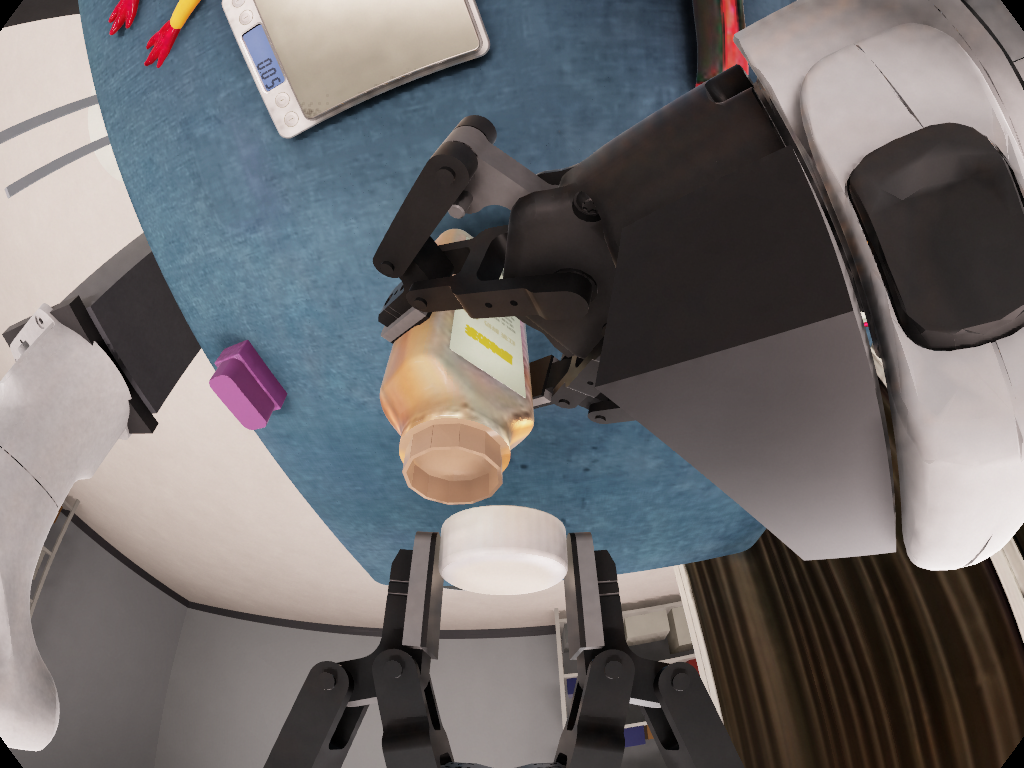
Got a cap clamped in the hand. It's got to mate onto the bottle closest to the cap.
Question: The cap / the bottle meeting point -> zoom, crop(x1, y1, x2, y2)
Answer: crop(310, 300, 650, 640)
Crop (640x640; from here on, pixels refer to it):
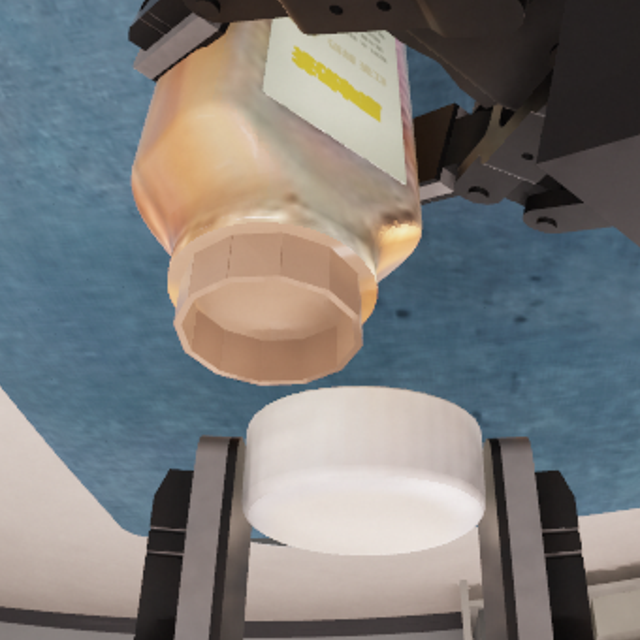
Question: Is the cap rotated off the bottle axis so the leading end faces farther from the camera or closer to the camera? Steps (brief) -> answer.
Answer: If it were straight, the cap would be seen about 62° from end-on
It's seen about 65° from end-on
Its tail end leans 65 - 62 = 3° farther from the camera, so its leading end points closer to the camera
So: closer
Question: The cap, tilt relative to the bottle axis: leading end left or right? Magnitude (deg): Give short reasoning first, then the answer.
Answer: Leading end at [363, 439]
10 mm back along its center line: [363, 492]
If it were straight, that would be at [364, 491]
The difference has a component of 0.6 px left
At about 5.97 px/mm, that's 0.6 / 5.97 = 0.1 mm
Its tail end leans asin(0.1 / 10) = 1° that way, so its leading end points right
So: right, 1°
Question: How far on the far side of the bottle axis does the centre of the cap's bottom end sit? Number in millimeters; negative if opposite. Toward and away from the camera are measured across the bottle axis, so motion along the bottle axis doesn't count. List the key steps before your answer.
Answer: Leading end at [363, 439], bottle at [268, 336]
Gap along the axis ≈ 20.1 mm
Pushed straight on, it lands at [361, 346]
Its miss has a component of 6.5 px farther from the camera
Scale that way ≈ 3.02 px/mm
Offset = 6.5 / 3.02 = 2.2 mm
So: +2.2
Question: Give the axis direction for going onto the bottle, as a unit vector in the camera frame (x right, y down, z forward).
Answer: [-0.03, -0.67, 0.74]
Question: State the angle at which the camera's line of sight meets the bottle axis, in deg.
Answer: 55°
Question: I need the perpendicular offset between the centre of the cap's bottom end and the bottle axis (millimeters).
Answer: 17.8 mm
